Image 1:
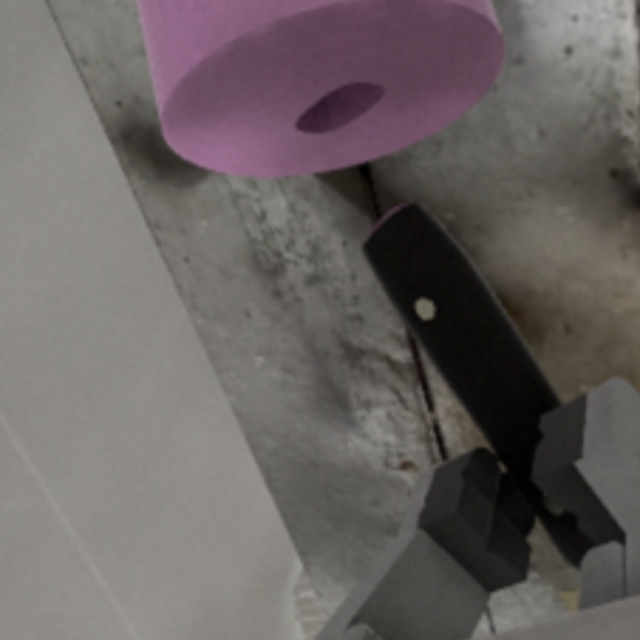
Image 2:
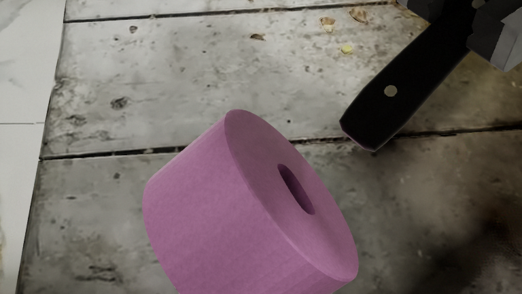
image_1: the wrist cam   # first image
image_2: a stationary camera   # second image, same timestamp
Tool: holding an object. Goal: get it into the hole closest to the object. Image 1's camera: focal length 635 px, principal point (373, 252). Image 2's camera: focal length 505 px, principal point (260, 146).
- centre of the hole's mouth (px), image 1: (339, 109)
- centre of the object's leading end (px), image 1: (387, 217)
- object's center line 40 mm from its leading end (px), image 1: (501, 394)
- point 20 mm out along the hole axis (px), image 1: (362, 199)
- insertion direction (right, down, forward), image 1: [-0.25, -0.95, 0.21]
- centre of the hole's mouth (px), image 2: (296, 188)
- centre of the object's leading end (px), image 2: (351, 138)
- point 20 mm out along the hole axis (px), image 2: (342, 154)
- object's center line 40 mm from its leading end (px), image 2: (436, 54)
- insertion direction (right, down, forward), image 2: [-0.75, 0.59, 0.31]
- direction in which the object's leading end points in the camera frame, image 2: [-0.71, 0.70, 0.03]
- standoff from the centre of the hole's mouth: 25 mm
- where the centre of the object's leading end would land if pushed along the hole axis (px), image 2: (293, 181)
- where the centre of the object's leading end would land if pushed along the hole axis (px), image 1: (356, 103)

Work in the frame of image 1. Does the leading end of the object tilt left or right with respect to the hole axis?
left
